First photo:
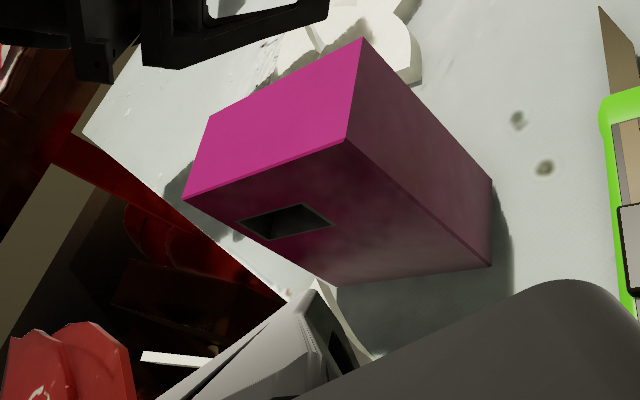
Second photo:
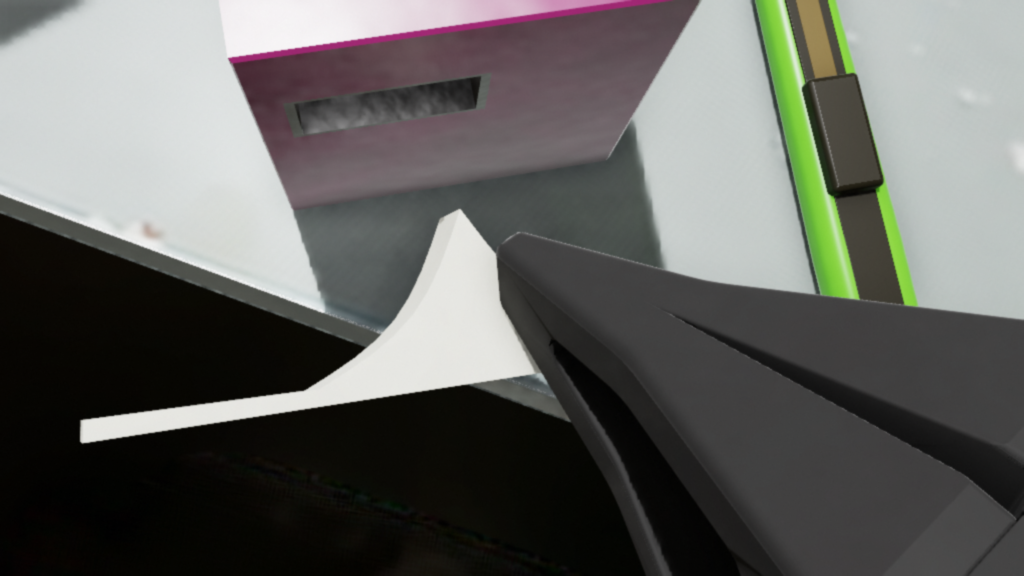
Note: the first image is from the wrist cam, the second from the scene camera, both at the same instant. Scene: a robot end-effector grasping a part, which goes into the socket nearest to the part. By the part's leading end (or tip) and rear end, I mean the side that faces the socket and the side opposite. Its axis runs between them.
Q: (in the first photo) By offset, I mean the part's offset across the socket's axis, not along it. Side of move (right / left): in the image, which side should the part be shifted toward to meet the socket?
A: Left
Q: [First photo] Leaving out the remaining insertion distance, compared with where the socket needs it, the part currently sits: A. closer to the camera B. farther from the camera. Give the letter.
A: B
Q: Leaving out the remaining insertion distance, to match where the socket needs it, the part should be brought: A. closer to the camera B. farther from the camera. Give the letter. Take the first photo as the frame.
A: A
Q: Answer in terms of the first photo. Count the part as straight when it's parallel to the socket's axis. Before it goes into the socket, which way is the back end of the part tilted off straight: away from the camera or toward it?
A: The back end is tilted 6° away from the camera.
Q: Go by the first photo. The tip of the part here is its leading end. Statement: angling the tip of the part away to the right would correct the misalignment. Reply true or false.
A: true
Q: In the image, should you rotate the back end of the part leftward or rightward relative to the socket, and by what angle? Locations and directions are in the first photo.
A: Leftward, 3°
